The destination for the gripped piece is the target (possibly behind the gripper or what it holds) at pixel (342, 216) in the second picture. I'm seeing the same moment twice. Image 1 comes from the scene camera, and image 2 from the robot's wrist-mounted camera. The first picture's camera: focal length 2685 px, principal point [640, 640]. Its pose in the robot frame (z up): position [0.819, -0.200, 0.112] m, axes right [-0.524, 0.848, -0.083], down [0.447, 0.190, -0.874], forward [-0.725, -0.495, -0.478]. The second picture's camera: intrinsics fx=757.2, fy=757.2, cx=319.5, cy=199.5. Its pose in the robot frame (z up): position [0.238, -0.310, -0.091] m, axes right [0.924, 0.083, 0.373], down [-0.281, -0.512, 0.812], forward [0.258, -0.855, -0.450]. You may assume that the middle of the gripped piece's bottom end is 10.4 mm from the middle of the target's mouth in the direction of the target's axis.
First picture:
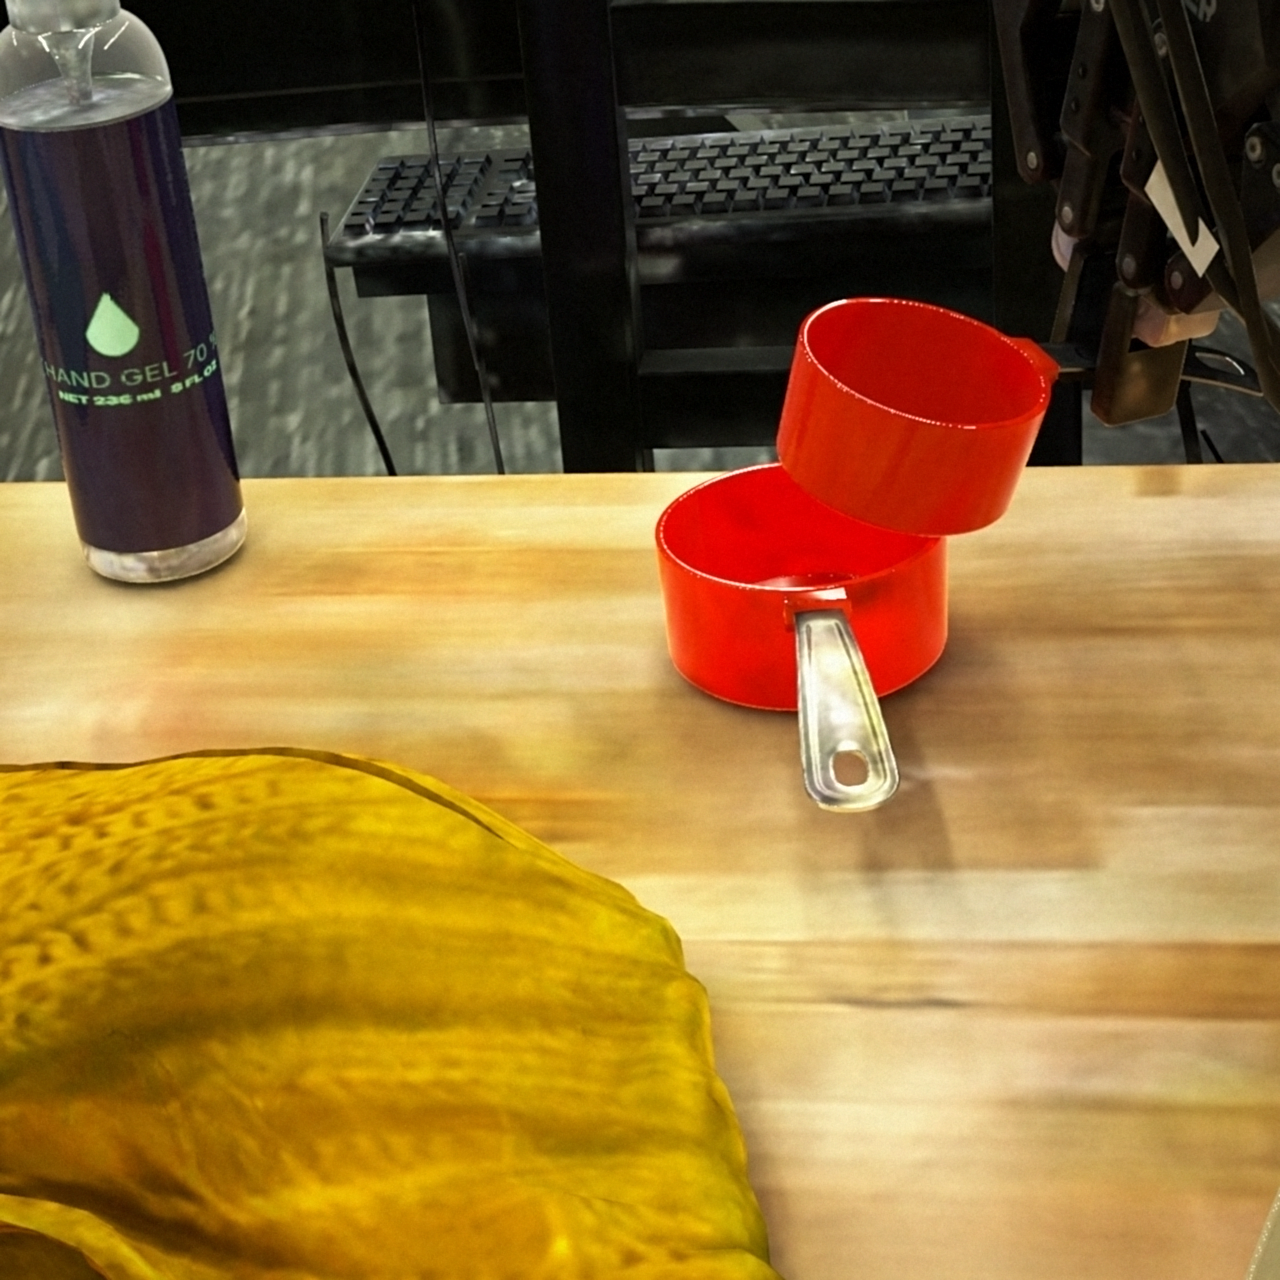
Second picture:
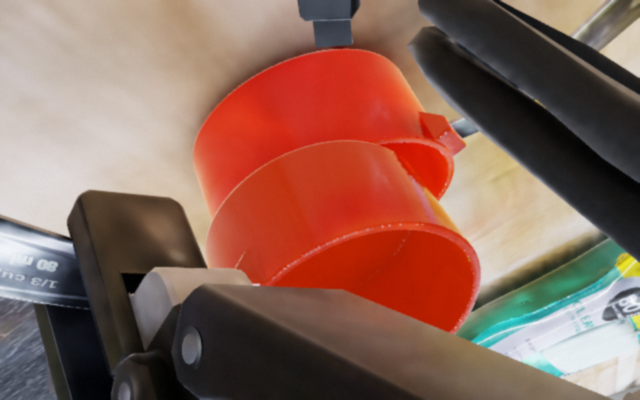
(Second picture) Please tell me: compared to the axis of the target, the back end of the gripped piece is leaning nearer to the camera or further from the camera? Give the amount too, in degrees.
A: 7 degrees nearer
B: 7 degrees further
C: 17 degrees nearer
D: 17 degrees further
C
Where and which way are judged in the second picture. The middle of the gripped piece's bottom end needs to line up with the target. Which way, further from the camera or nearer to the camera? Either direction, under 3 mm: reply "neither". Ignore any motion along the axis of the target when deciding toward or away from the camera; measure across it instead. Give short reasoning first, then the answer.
The second picture: leading end at [315, 228], target at [342, 216]
The first picture: leading end at [893, 473], target at [800, 522]
Let g be the gap along the axis, d the offset away from the second picture's camera, and s the offset to the right in the second picture
s ≈ -8.2 mm
In the second picture it looks 0.0 mm out along the axis: 0.91 g + 0.42 d + 0.01 s = 0.0
In the first picture it looks 23.5 mm across the axis (right is positive): -0.97 d - 0.23 s = 23.5
Solving: g = 10.4 mm, d = -22.3 mm
So: further
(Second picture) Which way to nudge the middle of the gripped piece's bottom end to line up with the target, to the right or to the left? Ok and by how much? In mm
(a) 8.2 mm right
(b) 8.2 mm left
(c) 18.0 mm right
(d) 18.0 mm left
a
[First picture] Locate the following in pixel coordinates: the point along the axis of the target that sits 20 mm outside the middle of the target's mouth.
[795, 448]
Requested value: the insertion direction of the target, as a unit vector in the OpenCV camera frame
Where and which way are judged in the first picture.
[0.08, 0.87, 0.48]
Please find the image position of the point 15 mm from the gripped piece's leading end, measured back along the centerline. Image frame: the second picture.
[334, 269]
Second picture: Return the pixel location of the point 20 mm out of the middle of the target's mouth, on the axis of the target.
[369, 274]
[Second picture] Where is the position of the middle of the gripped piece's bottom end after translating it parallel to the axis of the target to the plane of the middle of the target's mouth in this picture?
[300, 196]
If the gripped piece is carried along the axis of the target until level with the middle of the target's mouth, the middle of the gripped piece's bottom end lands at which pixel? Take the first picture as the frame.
[894, 511]
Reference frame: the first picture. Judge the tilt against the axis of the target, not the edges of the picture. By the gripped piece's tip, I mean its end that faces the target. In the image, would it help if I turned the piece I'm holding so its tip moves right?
Yes
